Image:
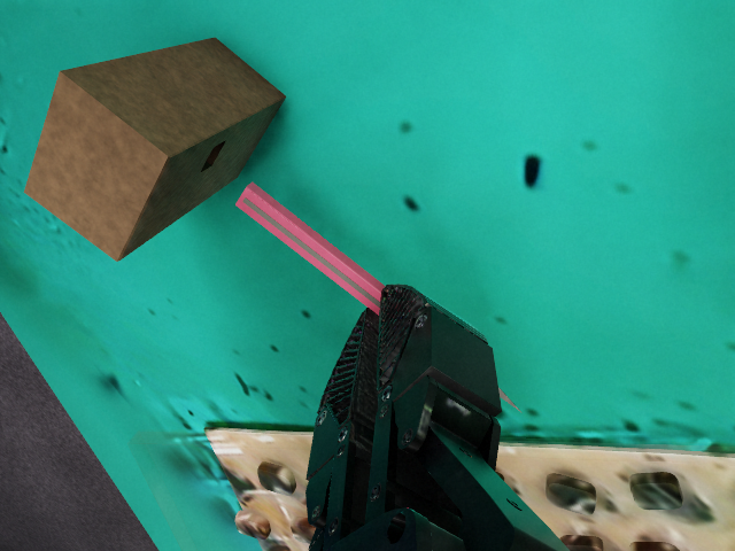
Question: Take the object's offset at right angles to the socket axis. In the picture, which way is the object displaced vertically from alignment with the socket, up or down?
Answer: Down
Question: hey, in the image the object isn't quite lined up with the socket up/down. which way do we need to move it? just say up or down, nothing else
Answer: up
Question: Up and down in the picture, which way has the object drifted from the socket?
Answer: Down
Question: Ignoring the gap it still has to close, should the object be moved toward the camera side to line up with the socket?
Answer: No
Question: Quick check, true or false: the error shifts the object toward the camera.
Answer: True
